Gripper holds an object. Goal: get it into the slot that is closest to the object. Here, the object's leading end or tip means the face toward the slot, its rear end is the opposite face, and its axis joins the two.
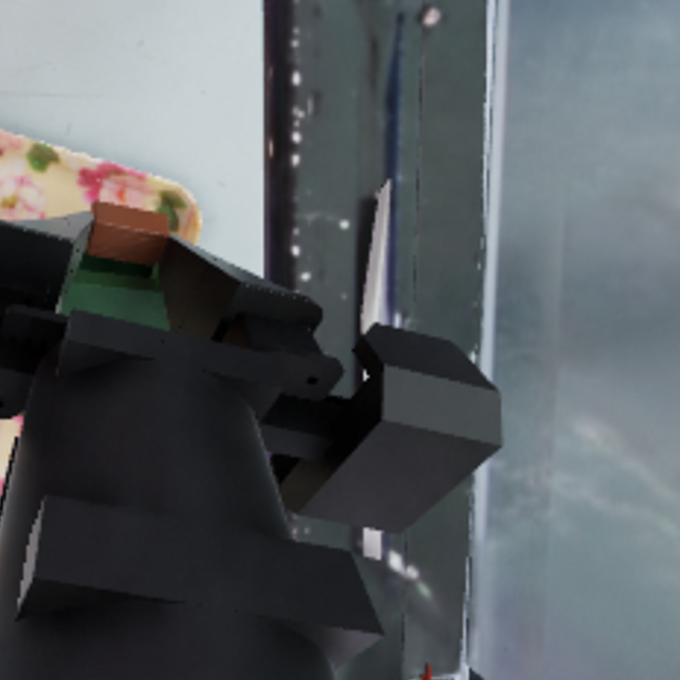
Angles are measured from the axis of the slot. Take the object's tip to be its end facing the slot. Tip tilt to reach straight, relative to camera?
9° toward the camera.

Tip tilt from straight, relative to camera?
9° away from the camera.

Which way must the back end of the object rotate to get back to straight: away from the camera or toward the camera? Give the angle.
Away from the camera, 9°

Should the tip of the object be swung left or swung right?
It should be swung right.
